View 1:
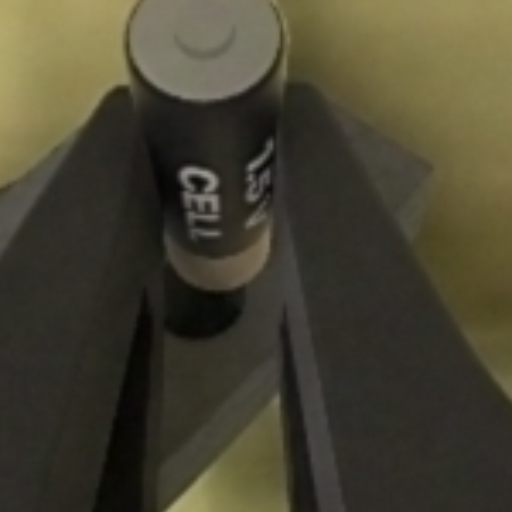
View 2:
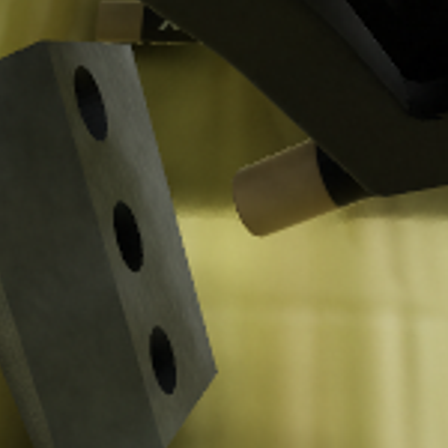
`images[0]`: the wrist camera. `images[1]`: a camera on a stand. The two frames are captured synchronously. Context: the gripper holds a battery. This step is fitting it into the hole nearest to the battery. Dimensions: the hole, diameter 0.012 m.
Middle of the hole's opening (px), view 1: [197, 295]
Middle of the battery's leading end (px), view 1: [218, 243]
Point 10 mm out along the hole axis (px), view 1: [190, 259]
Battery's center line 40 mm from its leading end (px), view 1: [206, 58]
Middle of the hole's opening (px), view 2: [128, 236]
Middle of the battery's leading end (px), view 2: [247, 205]
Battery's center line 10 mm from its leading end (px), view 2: [315, 178]
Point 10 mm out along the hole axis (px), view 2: [187, 219]
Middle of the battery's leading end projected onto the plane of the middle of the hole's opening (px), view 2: [119, 242]
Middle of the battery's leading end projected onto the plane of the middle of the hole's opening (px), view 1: [228, 319]

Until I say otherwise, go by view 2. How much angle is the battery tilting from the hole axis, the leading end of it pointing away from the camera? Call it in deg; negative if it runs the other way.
9

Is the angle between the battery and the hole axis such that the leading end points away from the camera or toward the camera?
Away

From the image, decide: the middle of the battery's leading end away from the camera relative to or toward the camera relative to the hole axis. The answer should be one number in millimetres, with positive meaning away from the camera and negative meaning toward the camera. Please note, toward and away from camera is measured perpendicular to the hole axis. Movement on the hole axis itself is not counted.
-5.1

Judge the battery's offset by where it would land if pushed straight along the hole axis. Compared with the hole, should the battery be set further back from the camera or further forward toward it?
Further back
